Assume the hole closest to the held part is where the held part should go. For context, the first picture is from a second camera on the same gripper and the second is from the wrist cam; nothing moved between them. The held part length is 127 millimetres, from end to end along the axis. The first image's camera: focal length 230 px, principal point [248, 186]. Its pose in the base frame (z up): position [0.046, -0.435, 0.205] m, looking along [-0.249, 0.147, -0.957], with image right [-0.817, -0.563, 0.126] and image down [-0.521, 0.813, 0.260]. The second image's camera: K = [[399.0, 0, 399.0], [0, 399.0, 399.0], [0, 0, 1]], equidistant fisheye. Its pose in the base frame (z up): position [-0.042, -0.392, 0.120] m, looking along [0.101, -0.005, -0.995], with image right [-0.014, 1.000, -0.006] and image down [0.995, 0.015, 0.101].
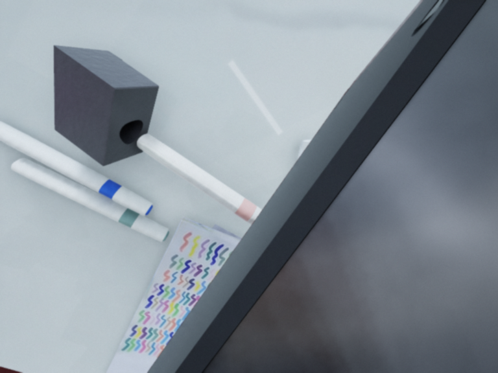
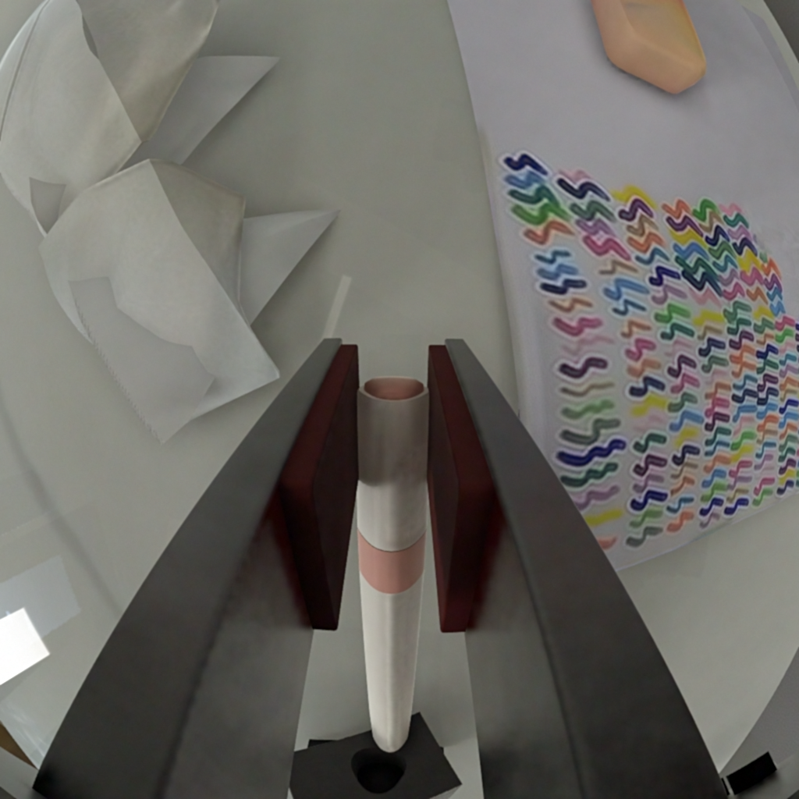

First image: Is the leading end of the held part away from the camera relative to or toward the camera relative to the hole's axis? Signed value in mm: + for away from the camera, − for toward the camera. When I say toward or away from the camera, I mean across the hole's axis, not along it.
12.9
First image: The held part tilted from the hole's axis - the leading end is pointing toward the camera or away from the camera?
Toward
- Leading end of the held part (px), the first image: [141, 140]
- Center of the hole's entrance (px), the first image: [131, 131]
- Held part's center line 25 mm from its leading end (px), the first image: [171, 159]
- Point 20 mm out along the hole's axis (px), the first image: [154, 148]
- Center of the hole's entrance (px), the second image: [378, 768]
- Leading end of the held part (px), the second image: [390, 737]
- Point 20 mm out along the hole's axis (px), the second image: [376, 756]
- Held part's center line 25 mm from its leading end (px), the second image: [390, 706]
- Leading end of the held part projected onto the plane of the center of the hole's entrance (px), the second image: [390, 738]
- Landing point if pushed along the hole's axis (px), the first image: [140, 139]
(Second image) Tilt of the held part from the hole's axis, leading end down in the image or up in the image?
Down
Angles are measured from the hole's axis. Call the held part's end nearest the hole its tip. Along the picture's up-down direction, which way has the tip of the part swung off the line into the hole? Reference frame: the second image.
Downward
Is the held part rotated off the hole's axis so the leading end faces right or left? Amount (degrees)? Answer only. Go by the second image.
0 degrees
